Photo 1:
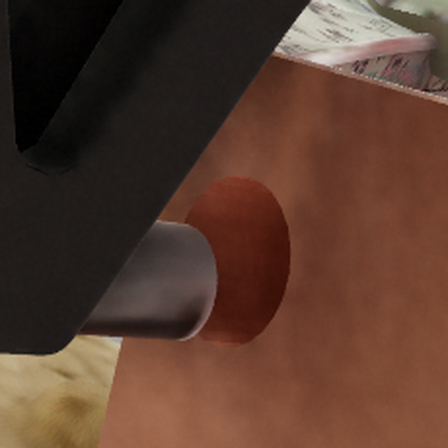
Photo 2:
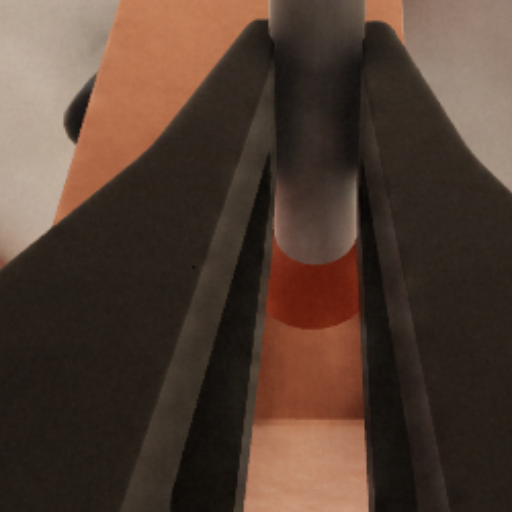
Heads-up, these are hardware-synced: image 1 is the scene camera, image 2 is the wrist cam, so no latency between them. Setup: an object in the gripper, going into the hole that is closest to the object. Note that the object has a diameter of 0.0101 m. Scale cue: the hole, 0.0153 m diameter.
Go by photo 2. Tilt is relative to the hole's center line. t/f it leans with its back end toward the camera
false
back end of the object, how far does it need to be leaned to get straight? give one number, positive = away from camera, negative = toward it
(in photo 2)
-2°
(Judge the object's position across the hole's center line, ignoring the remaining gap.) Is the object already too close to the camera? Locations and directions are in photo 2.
No
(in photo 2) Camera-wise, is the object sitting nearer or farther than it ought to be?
farther
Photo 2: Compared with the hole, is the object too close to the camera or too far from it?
Too far
